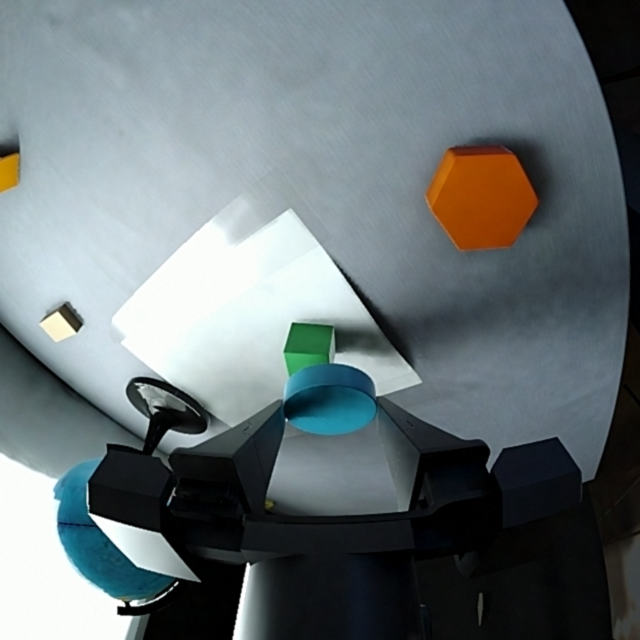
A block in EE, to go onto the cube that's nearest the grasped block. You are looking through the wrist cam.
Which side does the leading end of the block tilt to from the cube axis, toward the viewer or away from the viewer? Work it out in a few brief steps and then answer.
Leading end at [330, 391]
10 mm back along its center line: [330, 406]
If it were straight, that would be at [327, 406]
The difference has a component of 0.3 px toward the viewer
At about 0.95 px/mm, that's 0.3 / 0.95 = 0.3 mm
Its tail end leans asin(0.3 / 10) = 2° that way, so its leading end points away from the viewer
Answer: Away

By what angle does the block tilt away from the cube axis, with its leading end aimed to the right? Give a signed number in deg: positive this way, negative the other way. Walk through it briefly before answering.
Leading end at [330, 391]
10 mm back along its center line: [330, 406]
If it were straight, that would be at [327, 406]
The difference has a component of 2.1 px to the right
At about 1.82 px/mm, that's 2.1 / 1.82 = 1.2 mm
Its tail end leans asin(1.2 / 10) = 7° that way, so its leading end points to the left
Answer: -7

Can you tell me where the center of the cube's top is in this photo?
[307, 368]

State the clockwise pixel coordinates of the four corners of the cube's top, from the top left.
[282, 352], [329, 355], [331, 383], [288, 380]

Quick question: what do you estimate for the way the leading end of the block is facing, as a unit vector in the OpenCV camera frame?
[0.02, -0.66, 0.75]

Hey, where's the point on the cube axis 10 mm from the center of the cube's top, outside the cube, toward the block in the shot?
[304, 382]

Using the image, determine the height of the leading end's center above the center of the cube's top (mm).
13.4 mm

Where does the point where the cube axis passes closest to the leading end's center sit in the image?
[303, 386]
